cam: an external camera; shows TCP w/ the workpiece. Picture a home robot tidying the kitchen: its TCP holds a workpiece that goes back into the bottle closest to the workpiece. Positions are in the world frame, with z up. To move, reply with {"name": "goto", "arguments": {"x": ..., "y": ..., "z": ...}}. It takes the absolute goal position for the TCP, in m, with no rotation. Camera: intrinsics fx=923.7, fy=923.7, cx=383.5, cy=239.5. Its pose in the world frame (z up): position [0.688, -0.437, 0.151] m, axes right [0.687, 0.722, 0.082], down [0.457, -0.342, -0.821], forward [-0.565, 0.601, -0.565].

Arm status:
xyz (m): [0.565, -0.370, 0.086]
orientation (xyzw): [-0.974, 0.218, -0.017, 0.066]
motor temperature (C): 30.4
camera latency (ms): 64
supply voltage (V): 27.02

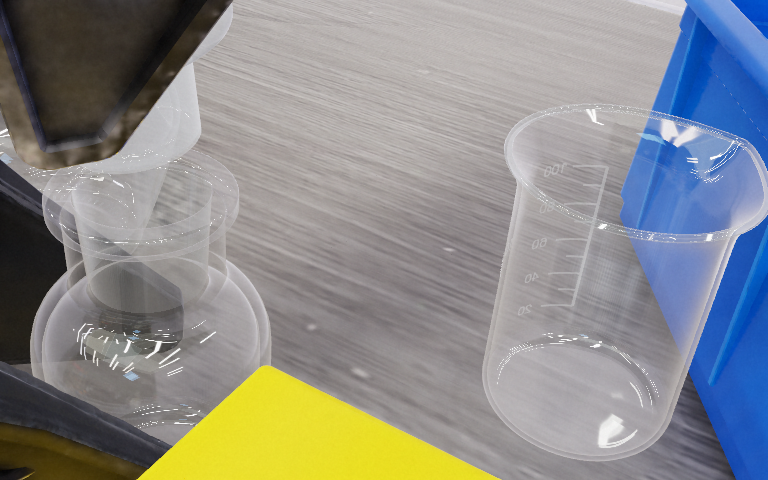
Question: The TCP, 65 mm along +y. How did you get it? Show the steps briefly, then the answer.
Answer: Now at [0.565, -0.370, 0.086]
Move by [0.000, 0.065, 0.000]
x: 0.565 + 0.000 = 0.565
y: -0.370 + 0.065 = -0.305
z: 0.086 + 0.000 = 0.086
Answer: {"name": "goto", "arguments": {"x": 0.565, "y": -0.305, "z": 0.086}}
